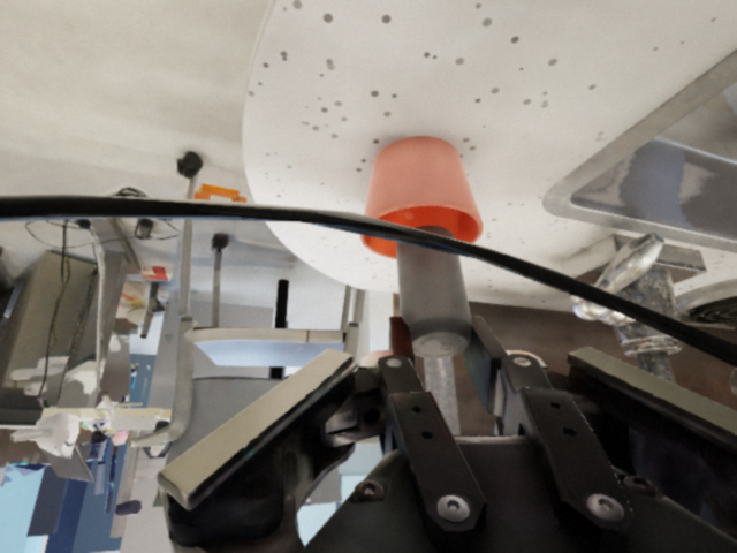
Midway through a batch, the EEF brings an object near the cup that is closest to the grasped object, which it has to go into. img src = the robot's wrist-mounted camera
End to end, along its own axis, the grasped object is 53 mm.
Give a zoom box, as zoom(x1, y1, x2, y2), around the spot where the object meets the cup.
zoom(310, 110, 580, 380)
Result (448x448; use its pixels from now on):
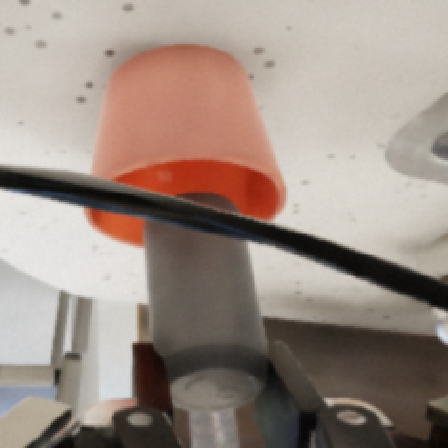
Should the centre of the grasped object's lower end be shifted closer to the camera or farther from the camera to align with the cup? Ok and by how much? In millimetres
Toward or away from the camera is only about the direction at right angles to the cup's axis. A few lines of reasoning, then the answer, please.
Leading end at [192, 221], cup at [183, 210]
Gap along the axis ≈ 4.2 mm
Pushed straight in, it lands at [191, 208]
Its miss has a component of 1.2 px closer to the camera
Scale that way ≈ 1.6 px/mm
Offset = 1.2 / 1.6 = 0.7 mm
Answer: 0.7 mm farther
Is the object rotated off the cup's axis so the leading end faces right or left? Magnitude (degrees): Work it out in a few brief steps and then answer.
Leading end at [192, 221]
50 mm back along its center line: [212, 379]
If it were straight, that would be at [203, 398]
The difference has a component of 9.0 px right
At about 4.12 px/mm, that's 9.0 / 4.12 = 2.2 mm
Its rear end leans asin(2.2 / 50) = 3° that way, so its leading end points left
Answer: 3° left
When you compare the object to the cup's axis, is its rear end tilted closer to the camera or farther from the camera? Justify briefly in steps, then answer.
If it were straight, the object would be seen about 64° from end-on
It's seen about 49° from end-on
Its rear end leans 64 - 49 = 15° closer to the camera, so its leading end points farther from the camera
Answer: Closer
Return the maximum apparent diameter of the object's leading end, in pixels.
97
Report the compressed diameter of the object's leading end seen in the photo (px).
64
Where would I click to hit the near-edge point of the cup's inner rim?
[179, 161]
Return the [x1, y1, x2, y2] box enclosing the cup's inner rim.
[90, 160, 279, 248]
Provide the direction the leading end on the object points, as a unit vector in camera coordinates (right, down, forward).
[-0.01, -0.80, 0.60]
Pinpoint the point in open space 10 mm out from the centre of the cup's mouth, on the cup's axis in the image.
[185, 242]
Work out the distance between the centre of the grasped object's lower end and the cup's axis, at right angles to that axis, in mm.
2.3
